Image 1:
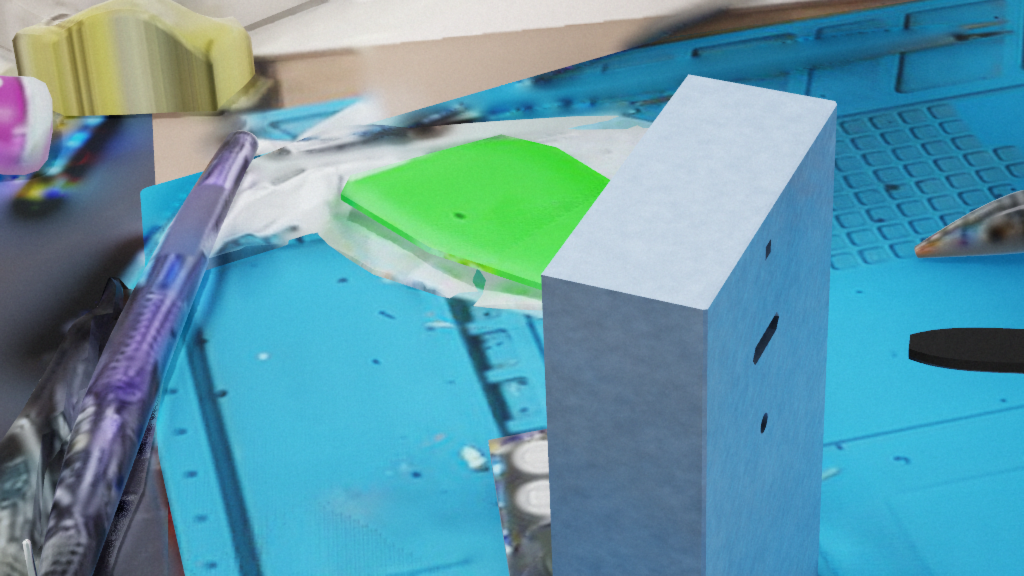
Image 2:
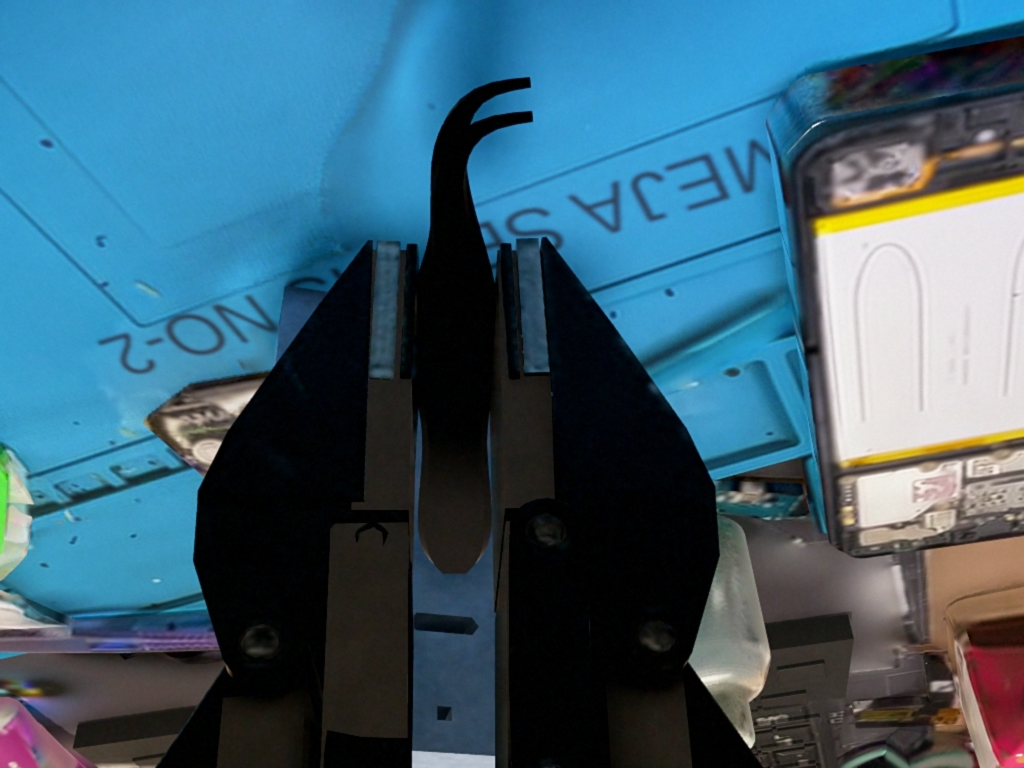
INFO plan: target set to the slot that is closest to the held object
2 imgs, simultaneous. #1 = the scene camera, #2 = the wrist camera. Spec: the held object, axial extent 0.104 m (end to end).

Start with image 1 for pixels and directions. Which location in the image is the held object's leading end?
(909, 346)
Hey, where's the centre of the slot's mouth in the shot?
(766, 338)
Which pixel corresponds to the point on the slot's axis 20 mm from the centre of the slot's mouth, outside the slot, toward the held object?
(879, 363)
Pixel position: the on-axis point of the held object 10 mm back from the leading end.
(970, 349)
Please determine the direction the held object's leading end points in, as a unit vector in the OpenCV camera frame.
[-0.98, -0.04, 0.22]
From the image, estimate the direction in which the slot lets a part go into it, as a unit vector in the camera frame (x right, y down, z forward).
[-0.92, -0.20, 0.35]
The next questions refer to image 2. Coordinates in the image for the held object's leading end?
(454, 568)
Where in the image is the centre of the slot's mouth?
(444, 623)
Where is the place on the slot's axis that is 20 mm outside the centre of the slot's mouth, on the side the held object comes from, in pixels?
(467, 570)
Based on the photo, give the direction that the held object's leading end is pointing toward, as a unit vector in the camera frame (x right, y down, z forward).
[-0.04, 0.60, 0.80]
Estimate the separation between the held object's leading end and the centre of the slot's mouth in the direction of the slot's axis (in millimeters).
24.0 mm
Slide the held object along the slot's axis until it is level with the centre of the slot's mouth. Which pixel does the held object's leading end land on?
(427, 633)
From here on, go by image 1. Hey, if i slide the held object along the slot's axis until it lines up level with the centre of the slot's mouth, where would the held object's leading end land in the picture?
(772, 317)
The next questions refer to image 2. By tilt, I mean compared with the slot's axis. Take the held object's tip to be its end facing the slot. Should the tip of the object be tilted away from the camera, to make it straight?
No
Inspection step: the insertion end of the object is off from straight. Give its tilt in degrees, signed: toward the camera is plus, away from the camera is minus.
-7°
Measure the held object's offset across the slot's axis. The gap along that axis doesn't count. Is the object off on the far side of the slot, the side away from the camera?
No
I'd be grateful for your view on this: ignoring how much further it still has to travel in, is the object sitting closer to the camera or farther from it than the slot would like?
closer
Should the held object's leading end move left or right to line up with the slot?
Right
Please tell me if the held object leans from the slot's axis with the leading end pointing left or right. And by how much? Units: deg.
Right, 10°
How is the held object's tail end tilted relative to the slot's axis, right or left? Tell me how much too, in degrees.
Left, 10°
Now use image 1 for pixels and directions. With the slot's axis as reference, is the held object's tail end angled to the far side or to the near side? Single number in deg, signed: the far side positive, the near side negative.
+8
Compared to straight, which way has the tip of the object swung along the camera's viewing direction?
Toward the camera
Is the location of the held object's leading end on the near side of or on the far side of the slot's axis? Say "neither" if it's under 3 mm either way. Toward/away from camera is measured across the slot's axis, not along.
neither
